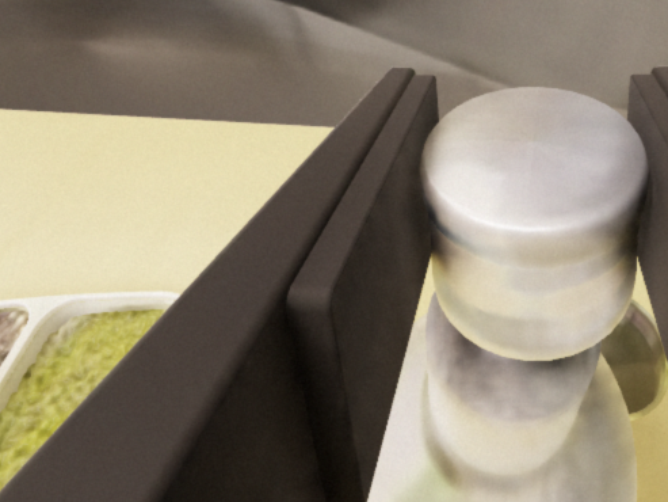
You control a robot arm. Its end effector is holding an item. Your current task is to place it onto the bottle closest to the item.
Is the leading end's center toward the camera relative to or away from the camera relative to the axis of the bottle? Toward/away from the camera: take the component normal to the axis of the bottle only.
away
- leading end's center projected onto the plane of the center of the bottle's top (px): (526, 303)
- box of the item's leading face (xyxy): [434, 195, 633, 366]
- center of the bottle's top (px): (514, 320)
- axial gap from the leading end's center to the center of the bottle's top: 11.0 mm

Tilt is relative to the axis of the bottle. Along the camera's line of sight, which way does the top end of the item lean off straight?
Away from the camera
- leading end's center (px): (533, 265)

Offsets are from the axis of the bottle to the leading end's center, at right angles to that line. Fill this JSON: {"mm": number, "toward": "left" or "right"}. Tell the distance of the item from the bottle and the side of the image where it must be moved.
{"mm": 1.3, "toward": "left"}

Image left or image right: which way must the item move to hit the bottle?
Image left
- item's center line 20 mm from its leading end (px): (533, 156)
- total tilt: 11.3°
